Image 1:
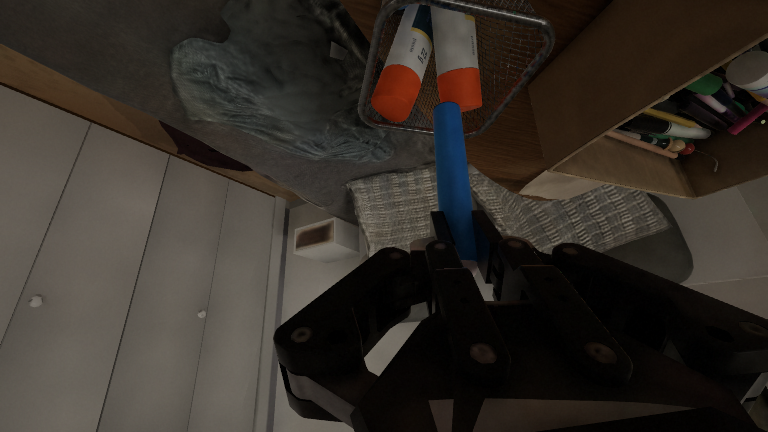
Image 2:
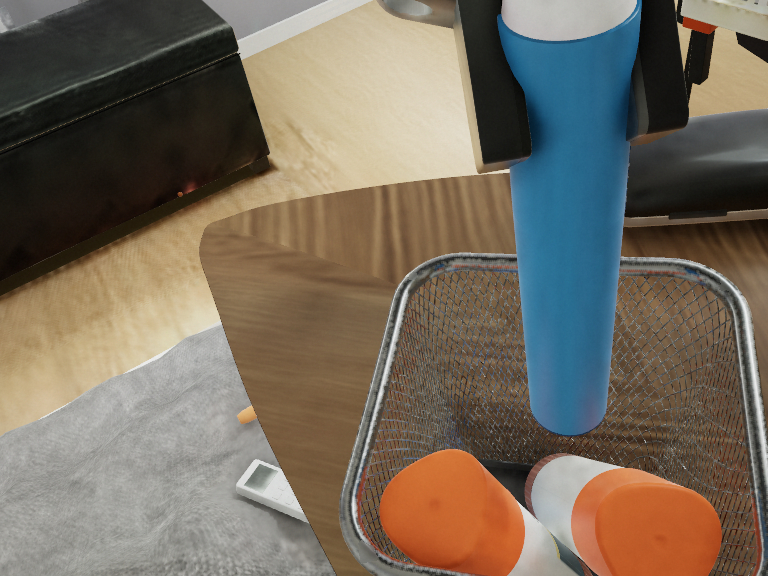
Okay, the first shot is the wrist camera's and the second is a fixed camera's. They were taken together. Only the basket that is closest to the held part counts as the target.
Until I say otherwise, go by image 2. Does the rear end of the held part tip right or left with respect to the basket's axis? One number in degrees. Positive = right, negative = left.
-1

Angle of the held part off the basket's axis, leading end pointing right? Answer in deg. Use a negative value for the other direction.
+1

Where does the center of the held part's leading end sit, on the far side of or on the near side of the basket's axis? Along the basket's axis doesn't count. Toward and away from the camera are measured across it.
Near side

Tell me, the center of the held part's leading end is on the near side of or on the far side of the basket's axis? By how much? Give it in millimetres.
8.0 mm to the near side

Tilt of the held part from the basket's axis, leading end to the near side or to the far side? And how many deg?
1 degree to the near side

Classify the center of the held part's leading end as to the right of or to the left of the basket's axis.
Right

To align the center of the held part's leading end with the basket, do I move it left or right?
Left
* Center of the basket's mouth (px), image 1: (443,86)
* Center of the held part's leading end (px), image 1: (446,111)
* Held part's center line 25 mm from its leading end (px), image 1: (449,144)
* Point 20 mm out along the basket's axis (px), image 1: (446,112)
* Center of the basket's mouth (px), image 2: (552,399)
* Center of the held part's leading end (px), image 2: (567,403)
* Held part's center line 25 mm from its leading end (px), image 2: (567,338)
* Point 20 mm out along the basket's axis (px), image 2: (552,354)
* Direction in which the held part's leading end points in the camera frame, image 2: [0.19, 0.65, 0.73]
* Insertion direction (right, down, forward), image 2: [0.17, 0.64, 0.75]
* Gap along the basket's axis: 12.1 mm
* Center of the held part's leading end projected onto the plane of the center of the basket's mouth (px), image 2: (566,429)
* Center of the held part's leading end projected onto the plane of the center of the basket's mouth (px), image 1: (444,96)

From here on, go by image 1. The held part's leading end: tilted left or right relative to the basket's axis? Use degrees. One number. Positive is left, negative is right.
-1
